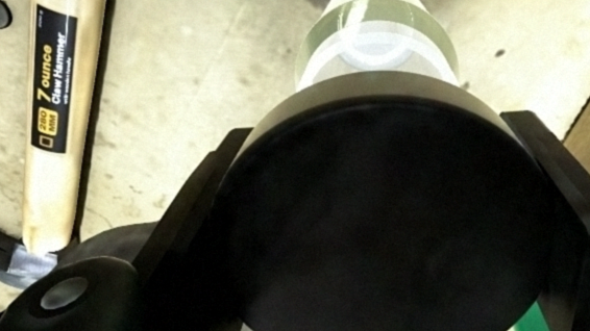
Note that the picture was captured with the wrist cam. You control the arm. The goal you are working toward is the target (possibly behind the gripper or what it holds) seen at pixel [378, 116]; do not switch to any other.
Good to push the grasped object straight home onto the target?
No. Shift the grasped object 2.7 mm toward the viewer. Then push it straight on.
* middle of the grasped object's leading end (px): [380, 213]
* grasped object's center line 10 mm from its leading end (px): [383, 256]
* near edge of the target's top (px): [375, 30]
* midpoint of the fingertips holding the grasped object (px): [380, 154]
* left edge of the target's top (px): [293, 119]
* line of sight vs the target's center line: 24.7°
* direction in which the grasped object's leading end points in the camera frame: [-0.01, -0.41, 0.91]
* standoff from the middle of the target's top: 33.1 mm
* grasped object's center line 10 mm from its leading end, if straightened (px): [382, 257]
